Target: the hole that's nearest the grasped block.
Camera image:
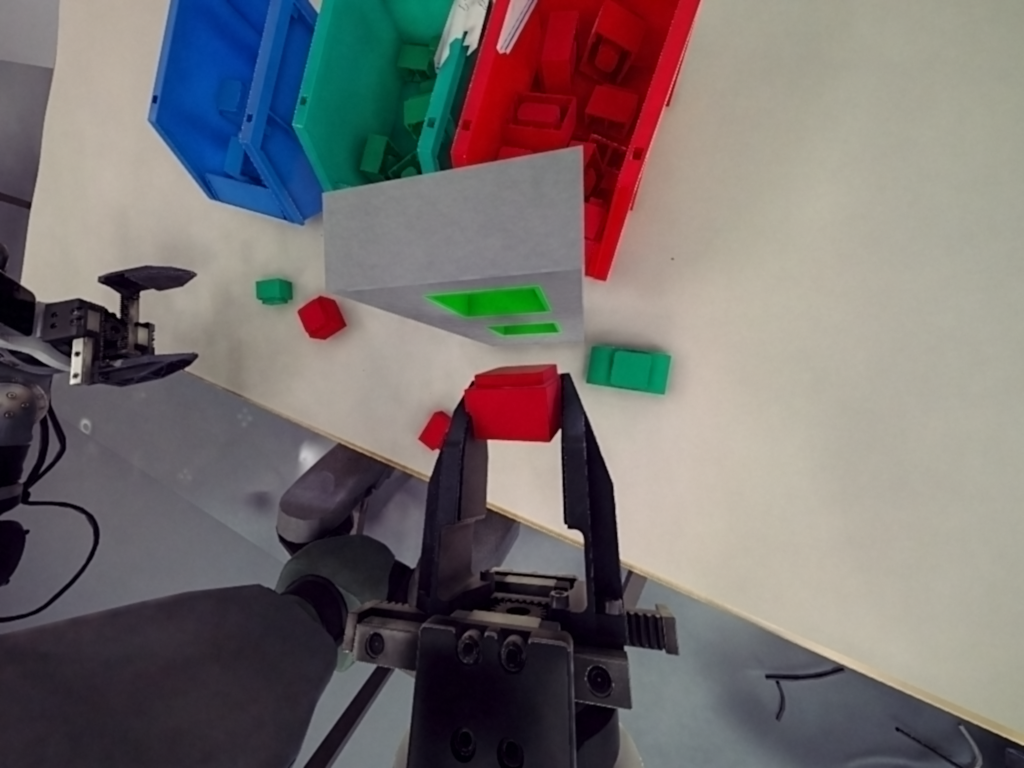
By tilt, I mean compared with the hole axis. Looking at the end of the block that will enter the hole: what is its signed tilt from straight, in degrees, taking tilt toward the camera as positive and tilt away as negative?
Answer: 8°

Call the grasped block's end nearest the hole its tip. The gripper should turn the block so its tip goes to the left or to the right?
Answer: So the tip goes to the right.

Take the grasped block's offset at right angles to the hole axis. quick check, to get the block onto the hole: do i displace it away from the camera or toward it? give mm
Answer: away from the camera, 2.8 mm

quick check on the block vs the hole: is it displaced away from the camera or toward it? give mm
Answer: toward the camera, 2.8 mm

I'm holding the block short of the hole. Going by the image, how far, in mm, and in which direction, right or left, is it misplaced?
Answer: 8.1 mm, right

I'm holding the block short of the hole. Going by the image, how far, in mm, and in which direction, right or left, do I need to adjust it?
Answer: 8.1 mm, left
